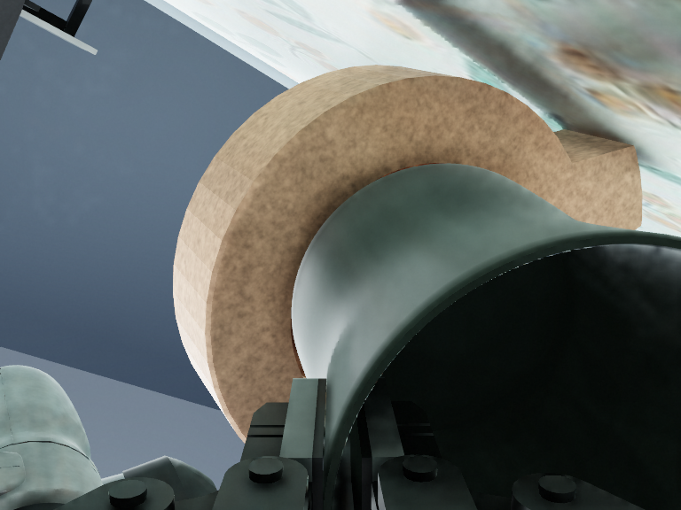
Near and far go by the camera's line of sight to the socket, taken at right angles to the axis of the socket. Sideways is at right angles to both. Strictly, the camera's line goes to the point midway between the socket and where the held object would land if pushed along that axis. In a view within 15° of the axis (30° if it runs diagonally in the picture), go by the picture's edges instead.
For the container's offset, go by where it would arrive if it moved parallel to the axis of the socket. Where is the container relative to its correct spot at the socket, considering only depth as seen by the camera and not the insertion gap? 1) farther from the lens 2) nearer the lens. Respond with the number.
2
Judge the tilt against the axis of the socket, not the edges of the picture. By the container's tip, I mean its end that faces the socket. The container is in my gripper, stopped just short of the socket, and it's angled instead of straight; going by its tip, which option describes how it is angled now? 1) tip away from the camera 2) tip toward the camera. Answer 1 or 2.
1
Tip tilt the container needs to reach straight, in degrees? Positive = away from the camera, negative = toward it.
-16°
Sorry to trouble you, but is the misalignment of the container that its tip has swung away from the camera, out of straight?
Yes
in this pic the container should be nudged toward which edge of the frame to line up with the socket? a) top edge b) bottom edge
b
